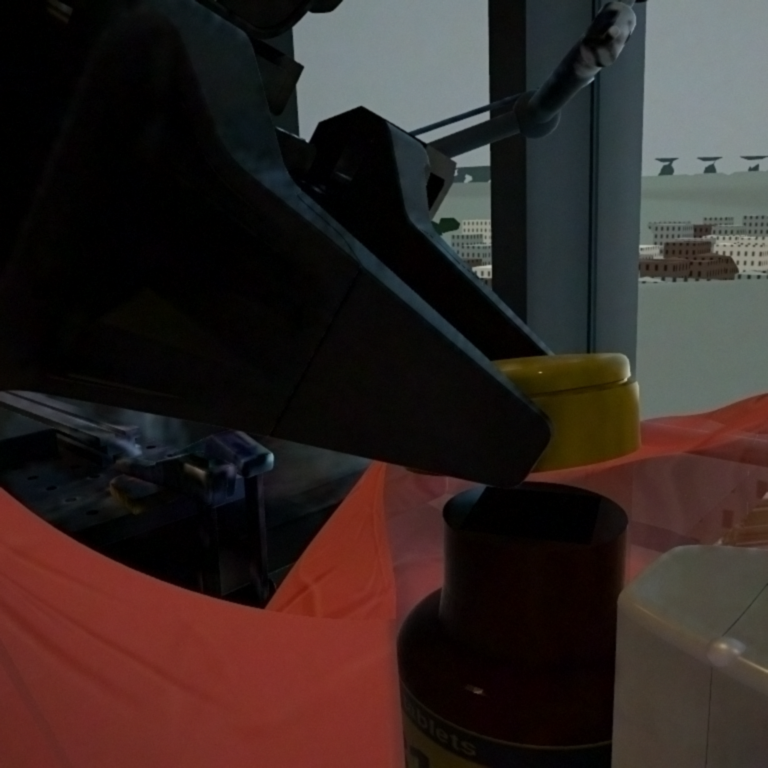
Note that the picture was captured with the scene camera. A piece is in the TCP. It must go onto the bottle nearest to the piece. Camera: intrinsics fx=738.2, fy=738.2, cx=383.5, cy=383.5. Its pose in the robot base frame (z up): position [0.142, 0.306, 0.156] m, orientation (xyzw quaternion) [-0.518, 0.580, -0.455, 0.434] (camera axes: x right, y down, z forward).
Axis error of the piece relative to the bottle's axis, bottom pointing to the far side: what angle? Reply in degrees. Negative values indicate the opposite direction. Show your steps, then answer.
Bottom at (518, 453)
10 mm back along its center line: (512, 394)
If it were straight, that would be at (519, 395)
The difference has a component of 2.0 px to the far side
At about 1.35 px/mm, that's 2.0 / 1.35 = 1.5 mm
Its tail end leans asin(1.5 / 10) = 9° that way, so its bottom points to the near side
=> -9
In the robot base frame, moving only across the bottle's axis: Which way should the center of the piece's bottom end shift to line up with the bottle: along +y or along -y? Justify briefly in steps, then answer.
Move right ≈ 2.5 mm, along [-0.27, -0.96, 0.00]
Move to the far side ≈ -0.1 mm, along [0.96, -0.27, 0.00]
y: 2.5 × -0.96 + -0.1 × -0.27 = -2.4 mm
=> -y
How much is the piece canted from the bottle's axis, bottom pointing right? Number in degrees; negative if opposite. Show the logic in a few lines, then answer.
Bottom at (518, 453)
10 mm back along its center line: (512, 394)
If it were straight, that would be at (519, 395)
The difference has a component of 7.0 px left
At about 6.04 px/mm, that's 7.0 / 6.04 = 1.2 mm
Its tail end leans asin(1.2 / 10) = 7° that way, so its bottom points right
=> 7
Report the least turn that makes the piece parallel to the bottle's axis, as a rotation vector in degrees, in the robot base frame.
[4, -10, 0]
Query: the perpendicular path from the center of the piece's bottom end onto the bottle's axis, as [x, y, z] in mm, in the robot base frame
[-0.8, -2.4, 0.0]
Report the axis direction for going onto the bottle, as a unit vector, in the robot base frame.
[0.00, 0.00, -1.00]
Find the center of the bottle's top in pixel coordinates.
(533, 512)
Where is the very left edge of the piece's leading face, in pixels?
(404, 462)
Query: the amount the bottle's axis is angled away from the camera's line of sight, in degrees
68°
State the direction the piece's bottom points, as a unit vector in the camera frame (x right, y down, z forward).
[0.12, 0.99, 0.04]
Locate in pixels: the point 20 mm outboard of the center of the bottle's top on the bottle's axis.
(534, 399)
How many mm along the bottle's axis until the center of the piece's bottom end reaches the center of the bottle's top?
10.5 mm
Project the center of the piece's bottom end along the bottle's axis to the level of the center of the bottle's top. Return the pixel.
(518, 511)
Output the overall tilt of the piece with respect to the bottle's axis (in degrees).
11°
